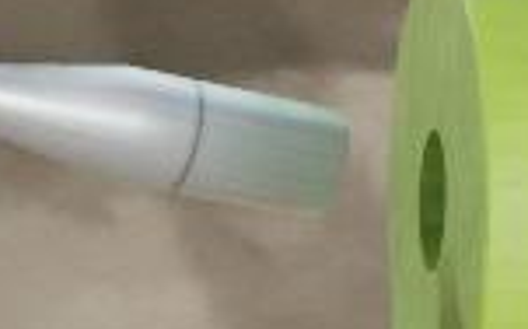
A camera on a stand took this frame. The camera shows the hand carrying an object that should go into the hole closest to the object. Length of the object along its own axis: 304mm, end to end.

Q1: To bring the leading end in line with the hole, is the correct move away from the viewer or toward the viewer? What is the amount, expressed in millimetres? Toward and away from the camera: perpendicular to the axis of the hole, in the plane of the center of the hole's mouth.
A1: Hard to tell from this view: somewhere between 7.0 mm toward and 3.0 mm away. A closer look or another angle would help.
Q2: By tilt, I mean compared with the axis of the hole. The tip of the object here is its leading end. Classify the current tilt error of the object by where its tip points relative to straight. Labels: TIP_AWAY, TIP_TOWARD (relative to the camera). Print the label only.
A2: TIP_AWAY
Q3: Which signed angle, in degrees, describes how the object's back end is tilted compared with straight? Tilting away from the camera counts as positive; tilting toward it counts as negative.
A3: -14°
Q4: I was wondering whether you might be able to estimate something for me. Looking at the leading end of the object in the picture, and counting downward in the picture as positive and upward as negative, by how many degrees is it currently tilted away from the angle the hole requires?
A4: +9°
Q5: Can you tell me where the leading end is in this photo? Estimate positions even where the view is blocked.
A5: [326, 164]
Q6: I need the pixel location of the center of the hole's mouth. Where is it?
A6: [432, 200]
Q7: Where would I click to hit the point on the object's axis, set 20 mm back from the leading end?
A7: [185, 140]
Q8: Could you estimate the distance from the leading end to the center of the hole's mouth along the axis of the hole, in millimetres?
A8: 13.6
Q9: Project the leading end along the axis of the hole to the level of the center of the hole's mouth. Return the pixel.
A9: [427, 164]
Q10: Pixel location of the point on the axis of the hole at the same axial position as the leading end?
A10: [330, 200]
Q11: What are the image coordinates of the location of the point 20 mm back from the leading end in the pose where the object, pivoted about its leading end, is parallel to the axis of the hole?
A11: [175, 163]
